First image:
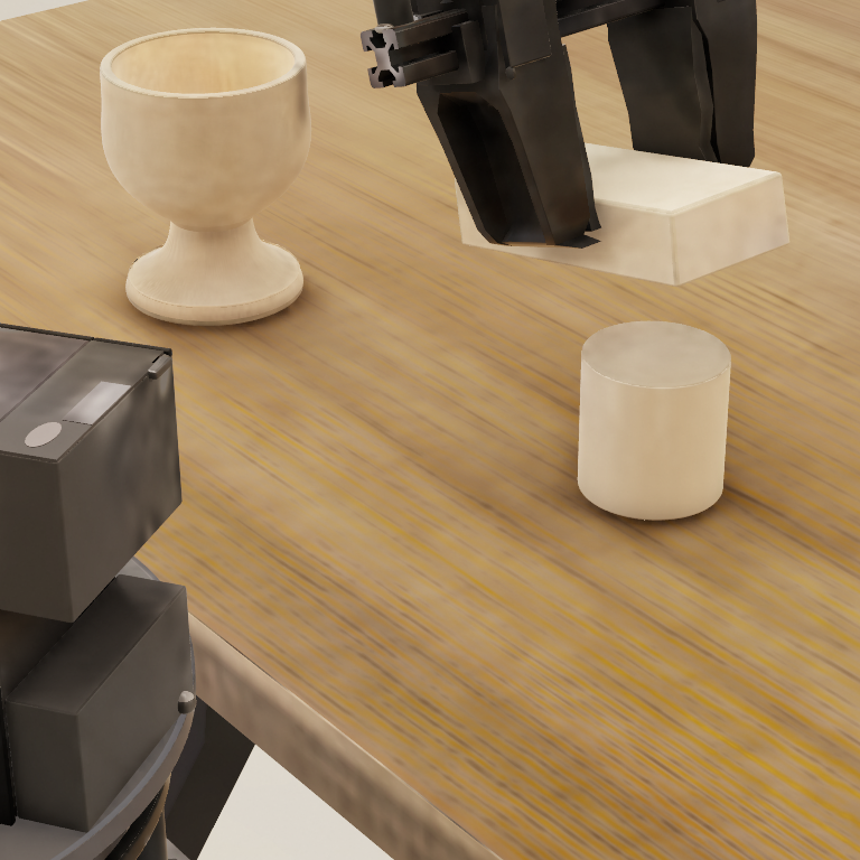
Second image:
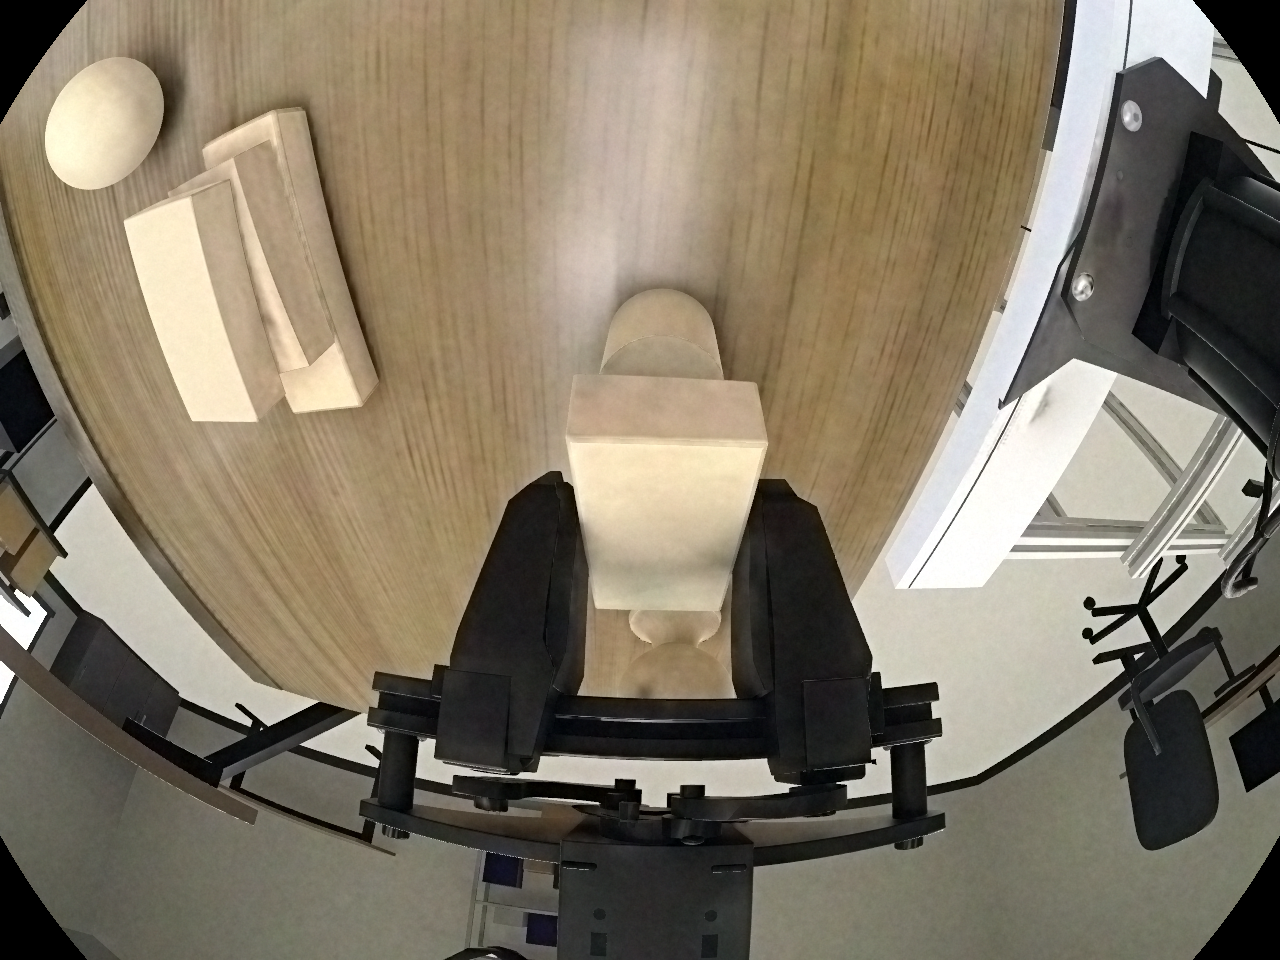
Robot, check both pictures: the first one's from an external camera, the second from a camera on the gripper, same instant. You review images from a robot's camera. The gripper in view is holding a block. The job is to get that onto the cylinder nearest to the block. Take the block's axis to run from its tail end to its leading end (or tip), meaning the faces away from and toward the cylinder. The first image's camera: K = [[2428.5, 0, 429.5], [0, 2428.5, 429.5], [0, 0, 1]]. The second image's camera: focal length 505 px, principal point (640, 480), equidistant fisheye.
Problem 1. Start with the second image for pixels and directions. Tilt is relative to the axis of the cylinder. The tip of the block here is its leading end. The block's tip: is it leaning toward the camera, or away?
toward

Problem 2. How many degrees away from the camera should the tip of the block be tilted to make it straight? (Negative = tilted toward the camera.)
10°

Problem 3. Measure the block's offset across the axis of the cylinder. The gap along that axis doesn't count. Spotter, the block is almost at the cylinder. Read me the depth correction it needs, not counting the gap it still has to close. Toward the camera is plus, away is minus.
+10.1 mm

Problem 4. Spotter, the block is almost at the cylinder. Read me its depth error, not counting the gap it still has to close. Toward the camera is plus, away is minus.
-10.1 mm
